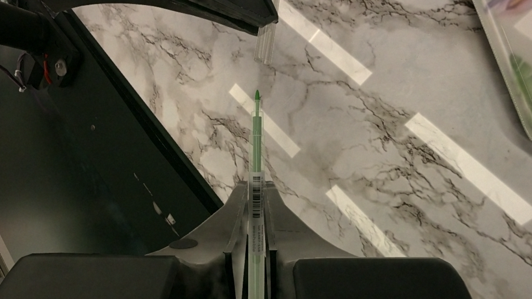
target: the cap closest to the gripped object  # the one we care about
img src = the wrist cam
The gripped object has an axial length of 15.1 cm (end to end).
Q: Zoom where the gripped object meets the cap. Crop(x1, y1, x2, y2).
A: crop(220, 30, 330, 140)
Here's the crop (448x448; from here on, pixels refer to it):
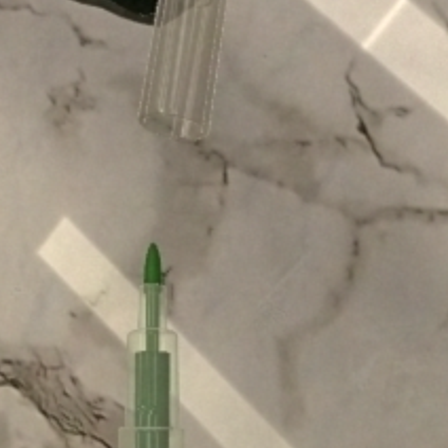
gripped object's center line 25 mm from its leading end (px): (152, 414)
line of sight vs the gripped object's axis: 79°
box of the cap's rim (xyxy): [144, 115, 202, 137]
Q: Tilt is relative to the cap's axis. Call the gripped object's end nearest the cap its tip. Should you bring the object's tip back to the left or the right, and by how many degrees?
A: The right, 8°
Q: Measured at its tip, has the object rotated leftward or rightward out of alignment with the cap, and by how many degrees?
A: Leftward, 8°
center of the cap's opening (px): (173, 127)
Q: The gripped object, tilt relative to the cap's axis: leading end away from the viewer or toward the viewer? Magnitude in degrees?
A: toward, 1°
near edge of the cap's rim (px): (174, 116)
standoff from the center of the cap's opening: 17 mm
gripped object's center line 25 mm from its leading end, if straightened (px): (127, 412)
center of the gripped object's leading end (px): (153, 242)
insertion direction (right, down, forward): [0.15, -0.99, -0.02]
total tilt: 8°
